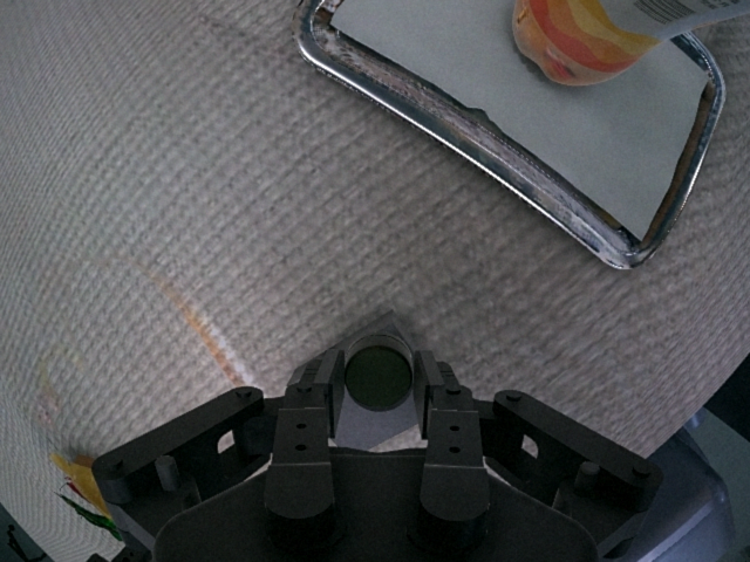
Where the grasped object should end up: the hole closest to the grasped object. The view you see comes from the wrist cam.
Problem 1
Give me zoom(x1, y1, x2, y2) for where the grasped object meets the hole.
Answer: zoom(250, 180, 510, 440)
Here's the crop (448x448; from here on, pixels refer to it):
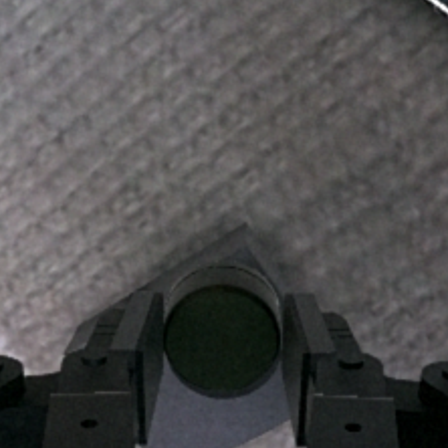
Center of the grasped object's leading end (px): (222,313)
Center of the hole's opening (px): (223,350)
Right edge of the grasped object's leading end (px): (279,316)
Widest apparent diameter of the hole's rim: 115 px
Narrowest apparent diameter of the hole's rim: 101 px
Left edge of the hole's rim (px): (165,347)
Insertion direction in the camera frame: [0.03, -0.20, 0.98]
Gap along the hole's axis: 15.8 mm
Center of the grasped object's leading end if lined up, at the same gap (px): (222,375)
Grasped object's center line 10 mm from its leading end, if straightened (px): (221,329)
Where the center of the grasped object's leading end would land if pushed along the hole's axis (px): (223,292)
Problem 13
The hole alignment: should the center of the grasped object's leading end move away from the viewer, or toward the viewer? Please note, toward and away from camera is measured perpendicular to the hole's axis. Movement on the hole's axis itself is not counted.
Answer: Away
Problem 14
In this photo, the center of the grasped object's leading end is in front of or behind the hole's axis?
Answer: In front
